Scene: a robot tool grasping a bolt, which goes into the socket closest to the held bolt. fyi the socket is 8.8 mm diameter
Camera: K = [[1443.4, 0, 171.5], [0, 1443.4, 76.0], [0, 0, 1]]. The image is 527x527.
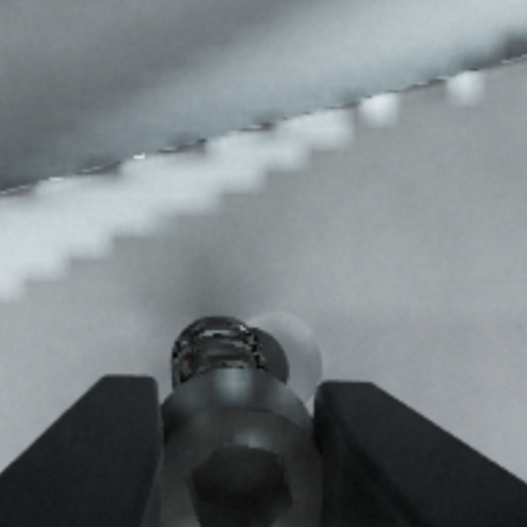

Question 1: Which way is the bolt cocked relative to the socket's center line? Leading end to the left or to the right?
Right

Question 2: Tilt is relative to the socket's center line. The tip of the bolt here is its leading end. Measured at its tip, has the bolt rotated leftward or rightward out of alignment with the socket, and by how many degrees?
Rightward, 6°

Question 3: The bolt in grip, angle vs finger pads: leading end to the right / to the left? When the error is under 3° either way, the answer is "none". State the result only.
none

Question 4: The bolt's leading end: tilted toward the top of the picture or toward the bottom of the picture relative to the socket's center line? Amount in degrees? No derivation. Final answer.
Up, 22°

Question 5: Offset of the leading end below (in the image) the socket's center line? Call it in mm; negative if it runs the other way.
0.1

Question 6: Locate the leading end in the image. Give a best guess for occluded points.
[216, 358]

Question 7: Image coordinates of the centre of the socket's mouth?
[274, 362]

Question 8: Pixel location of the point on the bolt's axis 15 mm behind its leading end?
[227, 421]

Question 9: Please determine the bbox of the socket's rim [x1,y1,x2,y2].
[227, 314, 320, 411]

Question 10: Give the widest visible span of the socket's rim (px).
98 px

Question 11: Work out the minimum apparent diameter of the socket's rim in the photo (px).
92 px

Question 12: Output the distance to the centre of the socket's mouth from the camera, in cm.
13.9 cm

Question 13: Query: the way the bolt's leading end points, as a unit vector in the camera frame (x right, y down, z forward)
[-0.03, -0.14, 0.99]

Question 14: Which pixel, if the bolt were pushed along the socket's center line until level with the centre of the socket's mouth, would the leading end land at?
[204, 362]

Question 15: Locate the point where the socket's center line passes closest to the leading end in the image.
[289, 358]
